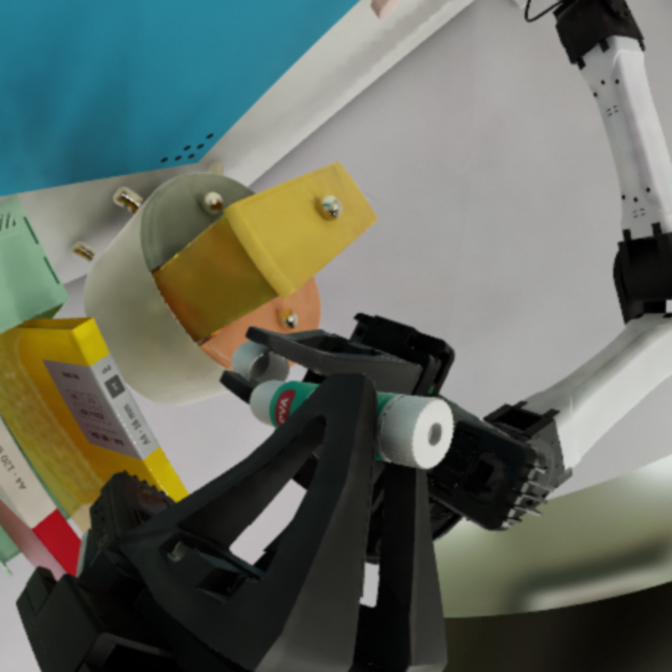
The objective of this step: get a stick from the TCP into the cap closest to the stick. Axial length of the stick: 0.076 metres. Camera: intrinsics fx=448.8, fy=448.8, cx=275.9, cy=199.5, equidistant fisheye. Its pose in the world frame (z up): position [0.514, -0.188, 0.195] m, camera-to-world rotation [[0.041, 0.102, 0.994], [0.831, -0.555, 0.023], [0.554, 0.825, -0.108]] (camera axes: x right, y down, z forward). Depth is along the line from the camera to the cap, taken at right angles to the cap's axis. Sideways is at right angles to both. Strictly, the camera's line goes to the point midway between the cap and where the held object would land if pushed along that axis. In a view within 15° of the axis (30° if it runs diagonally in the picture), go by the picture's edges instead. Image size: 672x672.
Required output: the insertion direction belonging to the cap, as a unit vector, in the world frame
[0.88, -0.36, -0.30]

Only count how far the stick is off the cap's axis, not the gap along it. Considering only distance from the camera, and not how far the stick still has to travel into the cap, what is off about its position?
It is too close to the camera

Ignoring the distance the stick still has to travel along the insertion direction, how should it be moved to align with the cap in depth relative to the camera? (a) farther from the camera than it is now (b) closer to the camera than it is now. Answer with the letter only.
a

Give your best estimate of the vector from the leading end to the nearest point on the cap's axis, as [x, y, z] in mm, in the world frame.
[4.3, 9.5, 1.1]

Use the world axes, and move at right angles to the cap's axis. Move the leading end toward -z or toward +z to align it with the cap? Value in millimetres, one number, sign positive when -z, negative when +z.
-1

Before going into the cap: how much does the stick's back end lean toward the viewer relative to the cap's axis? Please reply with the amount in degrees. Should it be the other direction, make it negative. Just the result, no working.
-1

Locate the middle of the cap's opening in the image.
[268, 373]

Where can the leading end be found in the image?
[266, 401]

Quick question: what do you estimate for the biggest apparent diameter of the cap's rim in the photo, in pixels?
42

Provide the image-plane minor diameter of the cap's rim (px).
36

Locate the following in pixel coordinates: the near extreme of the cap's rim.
[254, 361]

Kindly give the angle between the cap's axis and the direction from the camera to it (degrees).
31

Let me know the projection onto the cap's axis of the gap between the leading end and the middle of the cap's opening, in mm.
19

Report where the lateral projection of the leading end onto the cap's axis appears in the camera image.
[289, 387]

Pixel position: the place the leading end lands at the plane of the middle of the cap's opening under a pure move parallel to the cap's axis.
[247, 385]

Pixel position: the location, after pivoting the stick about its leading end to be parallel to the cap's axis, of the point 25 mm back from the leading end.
[297, 426]
